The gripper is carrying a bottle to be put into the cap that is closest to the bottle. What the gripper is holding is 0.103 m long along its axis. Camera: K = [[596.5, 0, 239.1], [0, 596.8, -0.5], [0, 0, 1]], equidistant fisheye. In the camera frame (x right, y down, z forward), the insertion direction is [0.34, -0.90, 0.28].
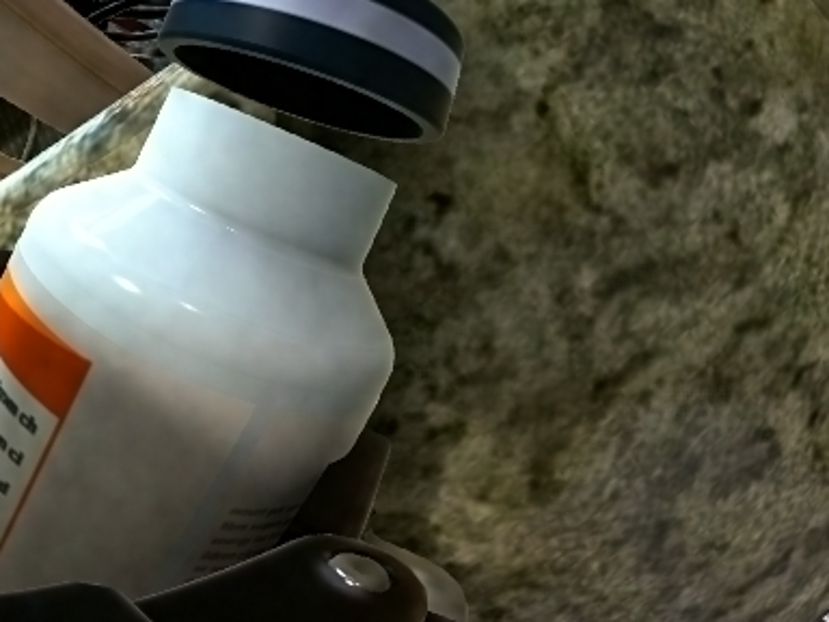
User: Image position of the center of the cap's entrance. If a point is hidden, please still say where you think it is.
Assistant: (296, 97)
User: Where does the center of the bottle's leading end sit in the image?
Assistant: (283, 139)
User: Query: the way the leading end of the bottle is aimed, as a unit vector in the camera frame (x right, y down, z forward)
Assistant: [0.41, -0.88, 0.24]
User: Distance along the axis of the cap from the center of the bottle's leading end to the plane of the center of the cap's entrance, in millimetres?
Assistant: 6.0 mm
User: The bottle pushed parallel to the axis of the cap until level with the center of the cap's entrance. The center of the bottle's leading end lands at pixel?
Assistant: (298, 96)
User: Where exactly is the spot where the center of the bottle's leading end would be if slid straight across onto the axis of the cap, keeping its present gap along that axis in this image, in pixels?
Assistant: (281, 139)
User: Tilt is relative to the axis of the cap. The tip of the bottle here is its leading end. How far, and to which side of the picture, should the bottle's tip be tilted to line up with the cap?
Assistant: 5° to the left
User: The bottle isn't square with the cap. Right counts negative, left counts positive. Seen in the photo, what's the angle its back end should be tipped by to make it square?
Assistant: -5°
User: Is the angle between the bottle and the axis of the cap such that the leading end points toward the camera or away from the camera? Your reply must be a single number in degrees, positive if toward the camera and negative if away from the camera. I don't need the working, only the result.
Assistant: 2
